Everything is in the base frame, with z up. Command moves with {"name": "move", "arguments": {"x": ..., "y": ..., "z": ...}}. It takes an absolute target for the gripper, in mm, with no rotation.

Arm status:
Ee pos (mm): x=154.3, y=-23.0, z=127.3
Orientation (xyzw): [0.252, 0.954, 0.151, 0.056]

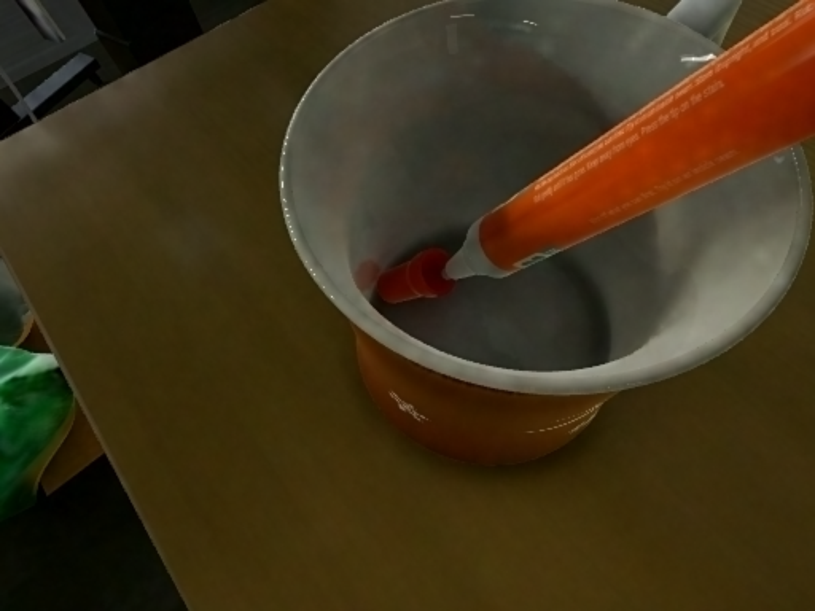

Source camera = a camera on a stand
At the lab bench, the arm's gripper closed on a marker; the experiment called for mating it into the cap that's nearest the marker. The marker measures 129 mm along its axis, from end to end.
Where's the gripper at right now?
x=154.3, y=-23.0, z=127.3

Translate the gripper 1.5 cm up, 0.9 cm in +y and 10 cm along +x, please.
{"name": "move", "arguments": {"x": 254.3, "y": -14.0, "z": 142.3}}
